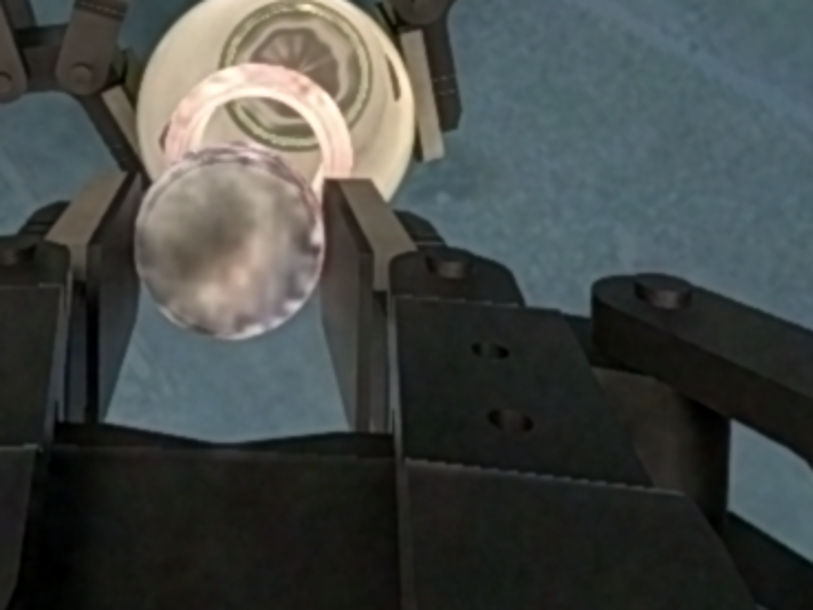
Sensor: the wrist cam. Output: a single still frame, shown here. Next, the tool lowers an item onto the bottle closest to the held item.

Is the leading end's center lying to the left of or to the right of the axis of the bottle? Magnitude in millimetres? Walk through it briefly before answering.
Leading end at [231, 232], bottle at [254, 164]
Gap along the axis ≈ 5.3 mm
Pushed straight on, it lands at [233, 222]
Its miss has a component of 21.1 px to the left
Scale that way ≈ 6.32 px/mm
Offset = 21.1 / 6.32 = 3.3 mm
Final answer: Left, 3.3 mm
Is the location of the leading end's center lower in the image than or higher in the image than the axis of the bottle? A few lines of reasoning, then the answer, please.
Leading end at [231, 232], bottle at [254, 164]
Gap along the axis ≈ 5.3 mm
Pushed straight on, it lands at [233, 222]
Its miss has a component of 58.6 px toward the bottom of the picture
Scale that way ≈ 6.27 px/mm
Offset = 58.6 / 6.27 = 9.3 mm
Final answer: Lower
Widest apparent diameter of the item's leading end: 186 px
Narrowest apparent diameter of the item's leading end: 182 px
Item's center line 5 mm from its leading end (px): [231, 242]
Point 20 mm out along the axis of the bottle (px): [252, 196]
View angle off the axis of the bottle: 12 degrees
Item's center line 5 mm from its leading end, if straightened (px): [230, 242]
